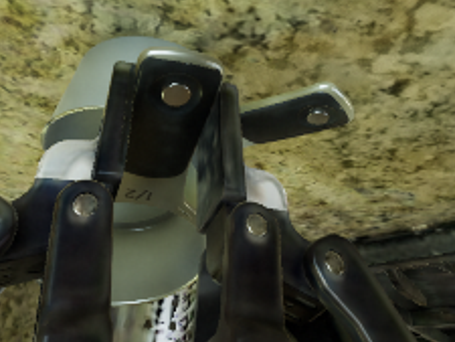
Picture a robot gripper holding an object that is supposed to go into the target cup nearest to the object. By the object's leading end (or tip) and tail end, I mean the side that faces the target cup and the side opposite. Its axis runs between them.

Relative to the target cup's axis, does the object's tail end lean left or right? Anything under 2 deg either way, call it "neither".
Right

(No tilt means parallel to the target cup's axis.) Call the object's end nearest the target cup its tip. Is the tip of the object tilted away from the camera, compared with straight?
Yes

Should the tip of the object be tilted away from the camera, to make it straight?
No

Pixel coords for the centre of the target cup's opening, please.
(132, 158)

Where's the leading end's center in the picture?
(126, 184)

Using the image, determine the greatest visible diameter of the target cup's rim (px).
177 px

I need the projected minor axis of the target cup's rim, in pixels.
82 px

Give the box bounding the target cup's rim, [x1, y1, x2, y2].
[43, 109, 218, 195]

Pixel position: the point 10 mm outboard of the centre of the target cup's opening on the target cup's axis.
(127, 178)

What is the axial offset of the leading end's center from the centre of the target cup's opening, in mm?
12.1 mm

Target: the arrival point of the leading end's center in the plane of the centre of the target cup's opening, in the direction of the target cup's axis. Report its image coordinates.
(132, 159)

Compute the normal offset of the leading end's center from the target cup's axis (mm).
0.8 mm
